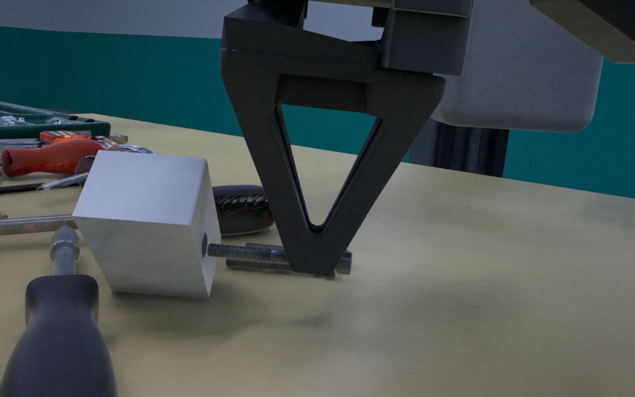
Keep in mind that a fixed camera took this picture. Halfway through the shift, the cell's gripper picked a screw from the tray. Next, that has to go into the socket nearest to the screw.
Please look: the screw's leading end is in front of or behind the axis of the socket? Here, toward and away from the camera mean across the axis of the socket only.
in front
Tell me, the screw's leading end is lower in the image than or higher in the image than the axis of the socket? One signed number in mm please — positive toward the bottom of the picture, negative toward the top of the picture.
1.6
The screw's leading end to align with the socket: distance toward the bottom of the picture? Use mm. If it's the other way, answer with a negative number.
-1.6
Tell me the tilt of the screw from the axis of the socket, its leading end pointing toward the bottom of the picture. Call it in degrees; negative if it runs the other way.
-1
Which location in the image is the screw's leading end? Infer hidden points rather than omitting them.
[208, 249]
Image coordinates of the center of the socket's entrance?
[204, 245]
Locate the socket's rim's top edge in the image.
[205, 232]
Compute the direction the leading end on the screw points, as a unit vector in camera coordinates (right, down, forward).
[-1.00, -0.10, 0.01]
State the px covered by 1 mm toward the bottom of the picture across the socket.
2.7
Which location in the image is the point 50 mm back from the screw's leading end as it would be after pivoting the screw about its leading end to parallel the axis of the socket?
[346, 260]
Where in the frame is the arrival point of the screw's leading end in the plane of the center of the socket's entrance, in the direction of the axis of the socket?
[202, 249]
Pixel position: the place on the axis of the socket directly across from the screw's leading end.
[210, 245]
